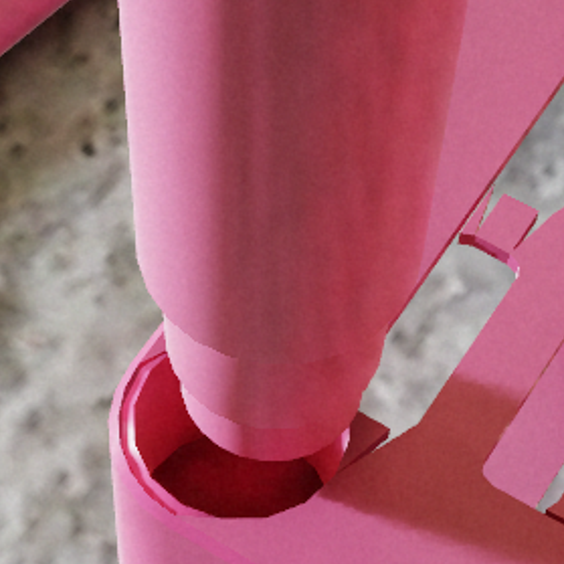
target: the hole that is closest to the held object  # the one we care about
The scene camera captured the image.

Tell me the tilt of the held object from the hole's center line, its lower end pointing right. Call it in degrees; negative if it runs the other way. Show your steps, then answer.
Lower end at x=272, y=379
50 mm back along its center line: x=289, y=48
If it were straight, that would be at x=300, y=42
The difference has a component of 10.8 px left
At about 13.52 px/mm, that's 10.8 / 13.52 = 0.8 mm
Its back end leans asin(0.8 / 50) = 1° that way, so its lower end points right
=> 1
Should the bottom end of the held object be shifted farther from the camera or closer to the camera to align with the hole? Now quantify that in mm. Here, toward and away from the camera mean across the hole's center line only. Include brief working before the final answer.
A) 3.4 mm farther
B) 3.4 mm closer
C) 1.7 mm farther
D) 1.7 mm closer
Lower end at x=272, y=379, hole at x=241, y=422
Gap along the axis ≈ 3.0 mm
Pushed straight in, it lands at x=271, y=394
Its miss has a component of 29.9 px farther from the camera
Scale that way ≈ 8.81 px/mm
Offset = 29.9 / 8.81 = 3.4 mm
=> B
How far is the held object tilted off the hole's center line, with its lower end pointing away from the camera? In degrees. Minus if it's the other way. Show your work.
Lower end at x=272, y=379
50 mm back along its center line: x=289, y=48
If it were straight, that would be at x=300, y=42
The difference has a component of 6.3 px closer to the camera
At about 10.61 px/mm, that's 6.3 / 10.61 = 0.6 mm
Its back end leans asin(0.6 / 50) = 1° that way, so its lower end points farther from the camera
=> 1
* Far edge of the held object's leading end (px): x=277, y=301
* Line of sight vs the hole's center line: 29 degrees
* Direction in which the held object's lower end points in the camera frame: [0.01, 0.44, 0.90]
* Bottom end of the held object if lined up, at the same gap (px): x=242, y=407
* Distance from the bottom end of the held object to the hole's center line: 4.4 mm
